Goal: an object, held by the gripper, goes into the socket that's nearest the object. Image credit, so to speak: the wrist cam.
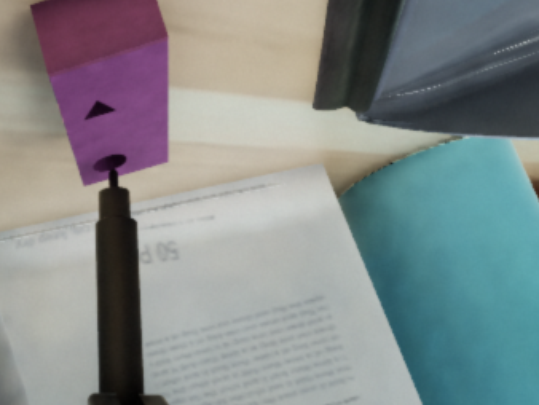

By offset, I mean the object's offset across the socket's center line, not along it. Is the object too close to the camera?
Yes.
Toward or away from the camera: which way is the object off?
Toward the camera
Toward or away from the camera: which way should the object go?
Away from the camera
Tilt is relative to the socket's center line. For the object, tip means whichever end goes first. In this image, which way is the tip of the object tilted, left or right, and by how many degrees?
Right, 12 degrees
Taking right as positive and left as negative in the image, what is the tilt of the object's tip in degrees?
12°
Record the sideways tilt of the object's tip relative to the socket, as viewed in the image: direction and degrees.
Right, 12°
